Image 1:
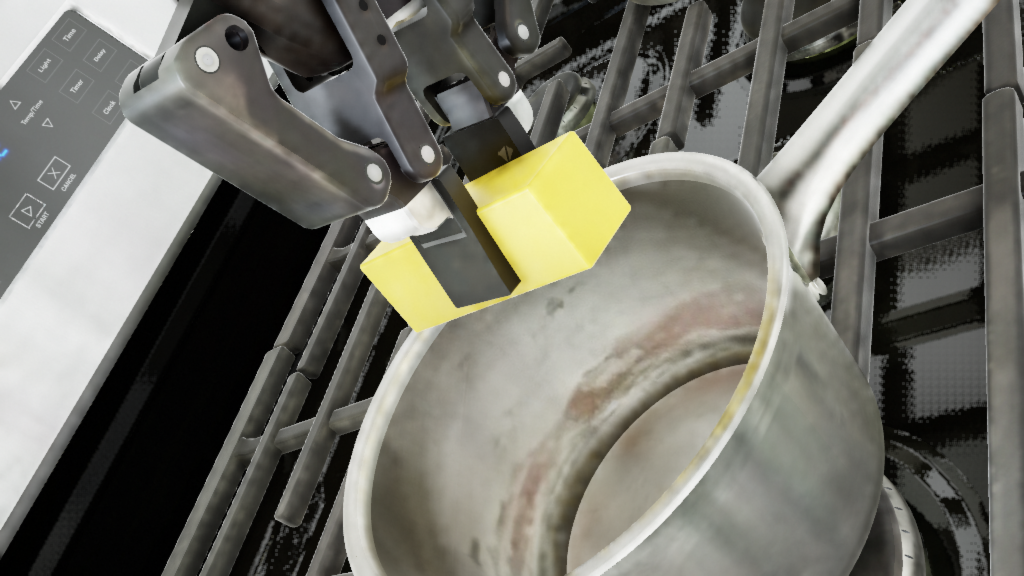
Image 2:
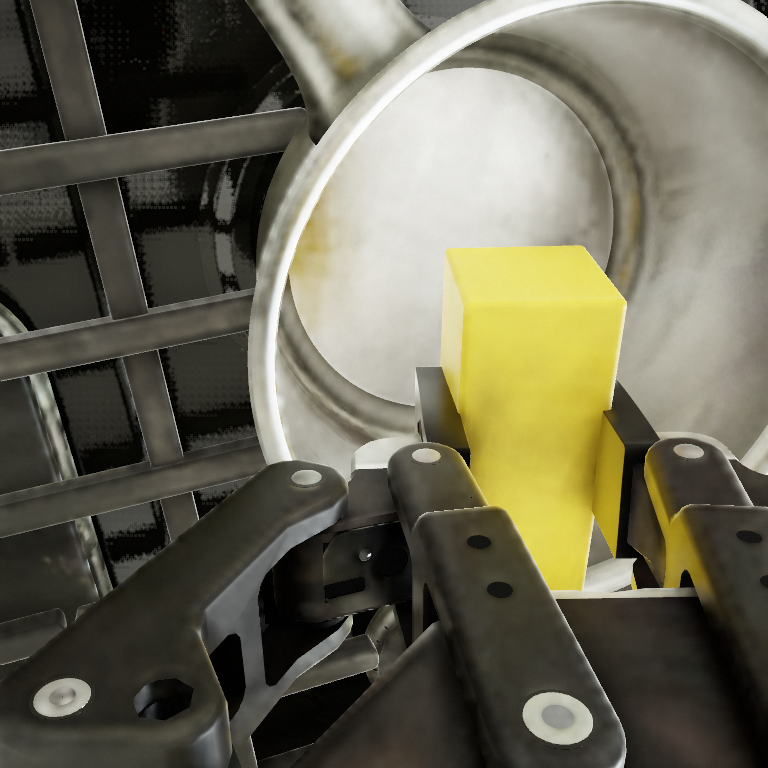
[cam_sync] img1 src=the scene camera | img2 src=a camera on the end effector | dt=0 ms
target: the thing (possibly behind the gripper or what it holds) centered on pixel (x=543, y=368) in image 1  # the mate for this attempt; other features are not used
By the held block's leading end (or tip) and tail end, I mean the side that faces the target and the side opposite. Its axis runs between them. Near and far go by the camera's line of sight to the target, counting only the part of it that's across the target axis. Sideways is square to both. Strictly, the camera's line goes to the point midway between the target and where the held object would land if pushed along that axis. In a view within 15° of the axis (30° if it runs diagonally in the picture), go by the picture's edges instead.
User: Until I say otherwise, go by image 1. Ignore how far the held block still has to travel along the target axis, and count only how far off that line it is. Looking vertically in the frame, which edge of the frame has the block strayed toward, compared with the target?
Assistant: The top edge

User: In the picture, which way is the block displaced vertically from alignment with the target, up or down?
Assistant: Up

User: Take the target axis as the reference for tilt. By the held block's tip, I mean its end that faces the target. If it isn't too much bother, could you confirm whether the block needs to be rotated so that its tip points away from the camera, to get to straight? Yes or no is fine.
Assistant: Yes

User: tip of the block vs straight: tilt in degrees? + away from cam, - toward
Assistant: -10°

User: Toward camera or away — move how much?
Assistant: 22.6 mm toward the camera.

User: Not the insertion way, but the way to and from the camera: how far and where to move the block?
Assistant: 22.6 mm closer to the camera

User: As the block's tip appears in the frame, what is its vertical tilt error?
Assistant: Tip tilted down

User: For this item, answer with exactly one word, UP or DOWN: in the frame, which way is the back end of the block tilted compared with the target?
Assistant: UP
